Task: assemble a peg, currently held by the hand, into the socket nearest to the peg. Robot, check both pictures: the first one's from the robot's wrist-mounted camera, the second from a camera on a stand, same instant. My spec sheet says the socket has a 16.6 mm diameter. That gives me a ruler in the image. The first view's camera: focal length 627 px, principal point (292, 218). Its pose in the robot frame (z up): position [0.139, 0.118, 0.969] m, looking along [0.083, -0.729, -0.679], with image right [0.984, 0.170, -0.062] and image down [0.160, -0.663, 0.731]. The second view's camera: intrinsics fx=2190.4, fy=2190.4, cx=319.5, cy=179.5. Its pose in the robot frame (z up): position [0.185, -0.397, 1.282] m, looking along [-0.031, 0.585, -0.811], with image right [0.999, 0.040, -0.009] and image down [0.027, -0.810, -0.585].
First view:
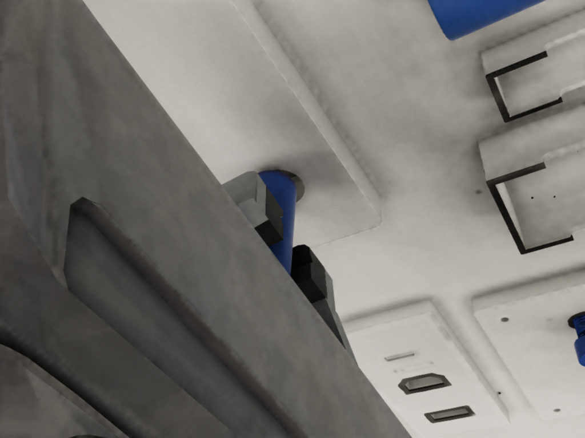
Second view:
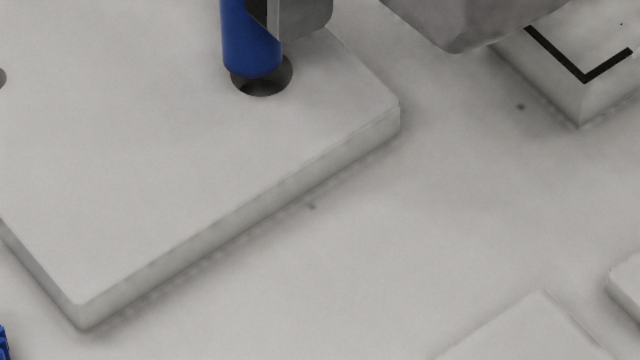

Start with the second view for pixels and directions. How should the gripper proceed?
Tilt the peg's tail end 7.3° closer to the camera, pivoting on its leading end. Shift the peg 2.2 mm right and 2.3 mm closer to the camera. Then guide it straight in.
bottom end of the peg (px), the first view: (272, 189)
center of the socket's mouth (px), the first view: (279, 188)
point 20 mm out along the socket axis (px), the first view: (274, 233)
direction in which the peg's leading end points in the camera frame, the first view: [0.05, -0.64, 0.77]
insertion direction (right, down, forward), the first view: [0.06, -0.73, 0.68]
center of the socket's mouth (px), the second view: (261, 71)
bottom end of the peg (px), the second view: (252, 59)
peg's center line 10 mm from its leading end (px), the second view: (250, 31)
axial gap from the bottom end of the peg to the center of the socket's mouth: 2.9 mm
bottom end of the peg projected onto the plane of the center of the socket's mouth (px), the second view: (252, 65)
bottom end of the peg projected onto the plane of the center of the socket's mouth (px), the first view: (273, 183)
